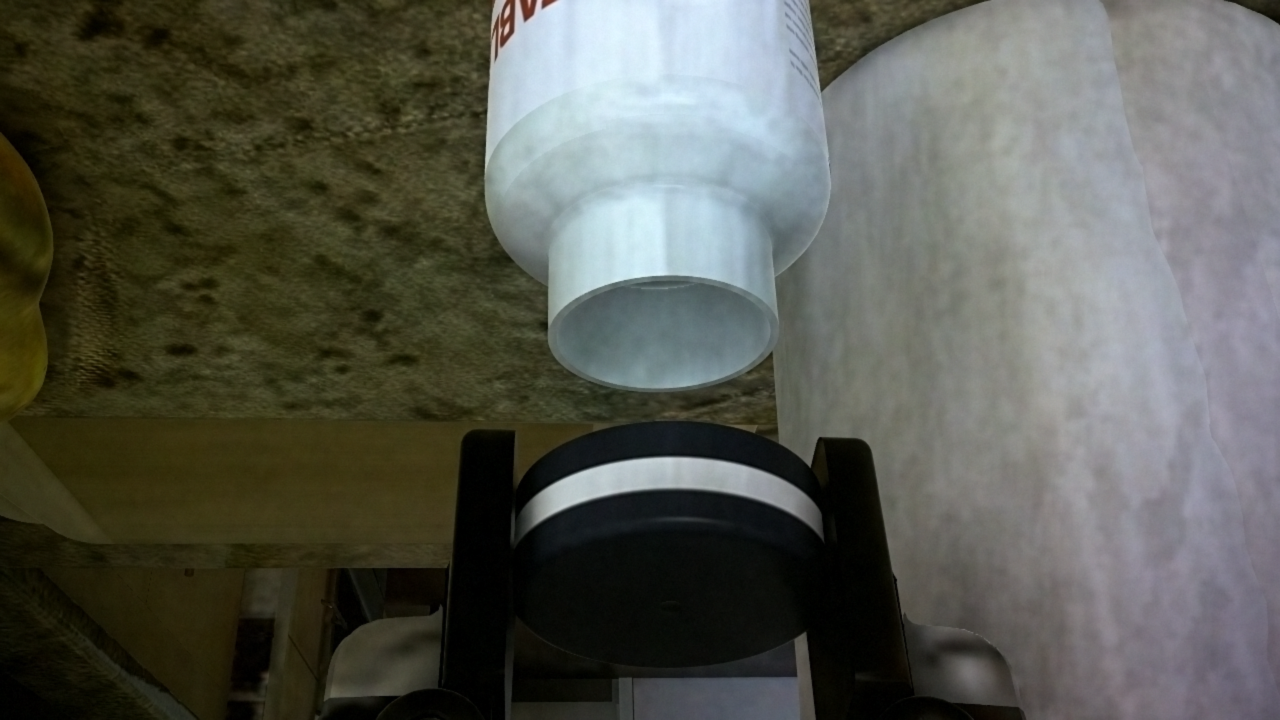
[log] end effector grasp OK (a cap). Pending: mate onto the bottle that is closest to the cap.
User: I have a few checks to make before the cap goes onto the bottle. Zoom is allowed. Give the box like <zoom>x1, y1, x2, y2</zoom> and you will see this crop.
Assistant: <zoom>440, 170, 960, 690</zoom>
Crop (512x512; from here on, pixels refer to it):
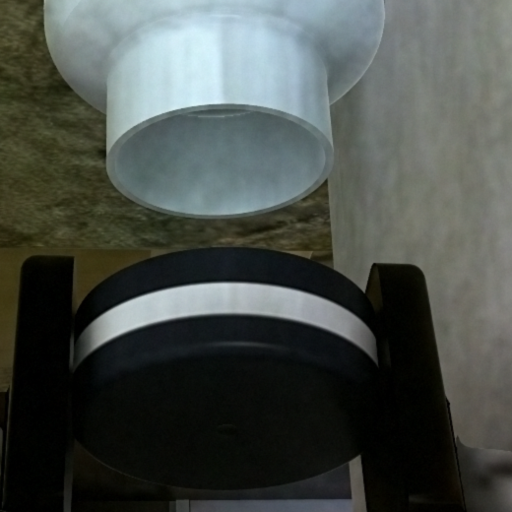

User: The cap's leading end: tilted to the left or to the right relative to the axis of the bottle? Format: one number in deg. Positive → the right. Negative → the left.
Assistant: 0.9

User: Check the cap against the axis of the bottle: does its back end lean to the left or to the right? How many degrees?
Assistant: 0.9 degrees left

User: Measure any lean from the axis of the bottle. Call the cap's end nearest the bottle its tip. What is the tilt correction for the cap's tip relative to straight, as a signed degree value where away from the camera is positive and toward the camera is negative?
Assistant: -8.3°

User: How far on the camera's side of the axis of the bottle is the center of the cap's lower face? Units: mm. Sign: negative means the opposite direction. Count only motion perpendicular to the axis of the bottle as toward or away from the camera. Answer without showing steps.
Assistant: -3.3

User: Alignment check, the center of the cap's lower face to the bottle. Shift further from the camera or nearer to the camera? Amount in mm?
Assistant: 3.3 mm nearer

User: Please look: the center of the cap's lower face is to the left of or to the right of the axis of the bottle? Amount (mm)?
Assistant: 0.3 mm left
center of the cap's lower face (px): [224, 329]
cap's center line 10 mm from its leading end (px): [226, 398]
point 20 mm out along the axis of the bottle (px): [225, 298]
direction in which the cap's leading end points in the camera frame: [0.00, -0.79, 0.61]
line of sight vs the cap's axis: 59.4 degrees
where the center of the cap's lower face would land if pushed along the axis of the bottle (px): [218, 177]
